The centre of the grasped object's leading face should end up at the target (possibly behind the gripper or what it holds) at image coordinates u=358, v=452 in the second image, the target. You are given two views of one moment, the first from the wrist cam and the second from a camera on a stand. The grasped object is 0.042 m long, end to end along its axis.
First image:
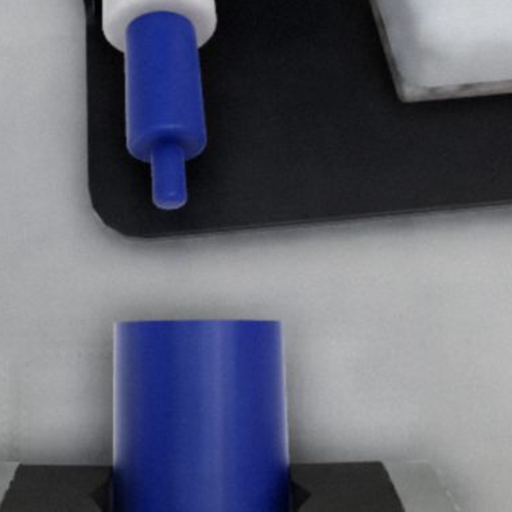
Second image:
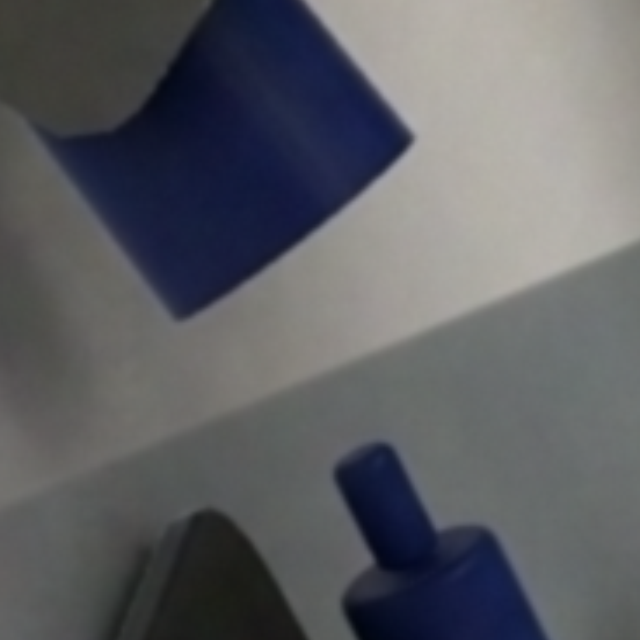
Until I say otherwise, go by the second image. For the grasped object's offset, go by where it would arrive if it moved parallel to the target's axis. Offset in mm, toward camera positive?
3 mm

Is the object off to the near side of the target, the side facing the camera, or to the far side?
near

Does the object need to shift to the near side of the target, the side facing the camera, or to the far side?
far

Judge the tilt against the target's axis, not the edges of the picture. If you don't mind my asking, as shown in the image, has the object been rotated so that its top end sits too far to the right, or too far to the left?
Its top end sits 10° too far to the left.

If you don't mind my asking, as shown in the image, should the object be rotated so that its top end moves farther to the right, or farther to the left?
Its top end should move 10° farther to the right.

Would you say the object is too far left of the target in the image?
No

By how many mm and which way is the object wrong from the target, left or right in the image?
3 mm right

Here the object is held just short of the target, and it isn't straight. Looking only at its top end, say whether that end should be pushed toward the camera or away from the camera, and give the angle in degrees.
Toward the camera, 7°

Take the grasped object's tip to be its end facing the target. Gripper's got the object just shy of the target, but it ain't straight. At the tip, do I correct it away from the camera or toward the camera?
Away

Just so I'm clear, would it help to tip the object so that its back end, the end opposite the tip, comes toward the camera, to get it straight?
Yes
